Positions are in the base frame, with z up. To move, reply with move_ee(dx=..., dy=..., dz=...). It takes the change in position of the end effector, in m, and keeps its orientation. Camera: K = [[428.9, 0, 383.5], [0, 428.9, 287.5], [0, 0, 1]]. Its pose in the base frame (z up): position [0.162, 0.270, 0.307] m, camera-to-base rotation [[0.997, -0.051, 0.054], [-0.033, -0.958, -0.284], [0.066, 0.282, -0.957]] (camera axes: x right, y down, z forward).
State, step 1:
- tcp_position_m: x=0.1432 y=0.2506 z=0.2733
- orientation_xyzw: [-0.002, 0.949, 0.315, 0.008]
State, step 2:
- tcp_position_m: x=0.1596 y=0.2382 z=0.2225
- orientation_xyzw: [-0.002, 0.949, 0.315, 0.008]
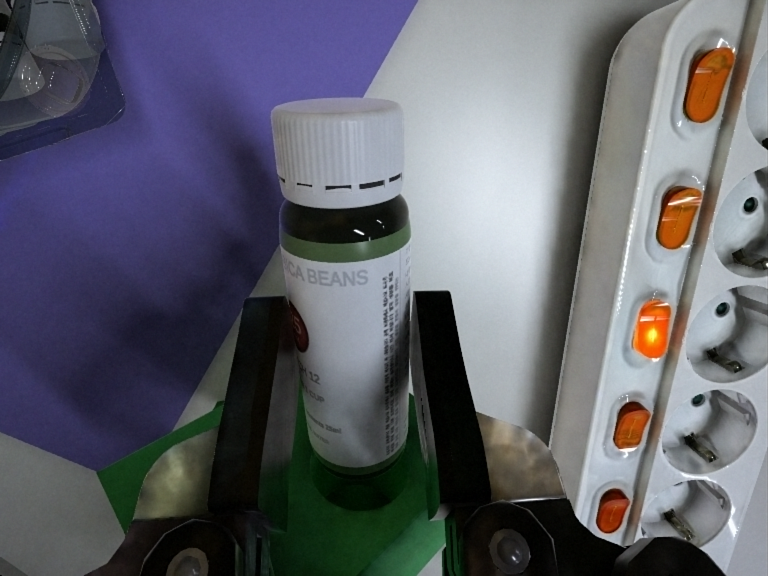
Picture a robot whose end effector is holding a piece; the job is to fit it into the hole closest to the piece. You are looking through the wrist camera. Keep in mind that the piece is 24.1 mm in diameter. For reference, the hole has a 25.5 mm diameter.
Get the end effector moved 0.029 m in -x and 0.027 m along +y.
move_ee(dx=-0.0290, dy=0.0270, dz=0.0000)
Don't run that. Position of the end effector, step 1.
x=0.1432 y=0.2506 z=0.2733
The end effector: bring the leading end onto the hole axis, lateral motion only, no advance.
move_ee(dx=0.0004, dy=-0.0005, dz=0.0017)
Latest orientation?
[-0.002, 0.949, 0.315, 0.008]
